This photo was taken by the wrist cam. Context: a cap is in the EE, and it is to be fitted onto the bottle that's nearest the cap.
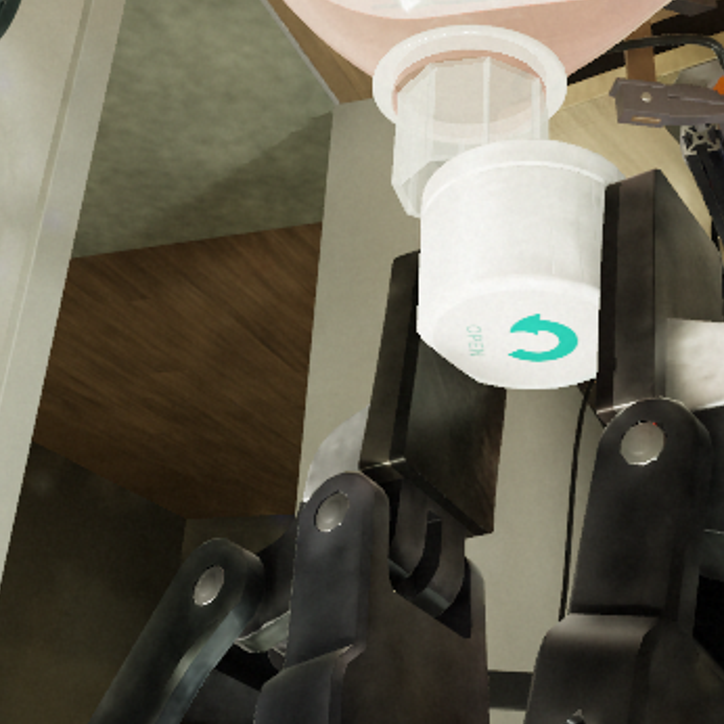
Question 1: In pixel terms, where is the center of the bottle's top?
[471, 193]
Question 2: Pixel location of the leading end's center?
[526, 204]
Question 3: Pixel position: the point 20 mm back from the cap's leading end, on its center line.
[525, 321]
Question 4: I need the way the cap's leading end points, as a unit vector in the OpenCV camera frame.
[0.06, -0.80, 0.59]
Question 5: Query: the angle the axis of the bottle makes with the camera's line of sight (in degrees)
59.4°
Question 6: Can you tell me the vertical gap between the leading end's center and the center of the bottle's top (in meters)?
0.008 m
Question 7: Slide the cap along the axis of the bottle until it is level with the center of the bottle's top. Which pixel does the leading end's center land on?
[526, 158]
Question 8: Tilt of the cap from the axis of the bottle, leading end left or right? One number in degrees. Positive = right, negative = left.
0.7
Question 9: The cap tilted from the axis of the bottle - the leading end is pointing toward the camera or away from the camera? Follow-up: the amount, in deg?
away, 7.2°
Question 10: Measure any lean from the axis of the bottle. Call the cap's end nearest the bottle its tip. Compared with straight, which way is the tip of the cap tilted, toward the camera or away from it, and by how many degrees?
Away from the camera, 7.2°
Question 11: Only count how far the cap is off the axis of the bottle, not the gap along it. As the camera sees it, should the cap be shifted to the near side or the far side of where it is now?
the far side
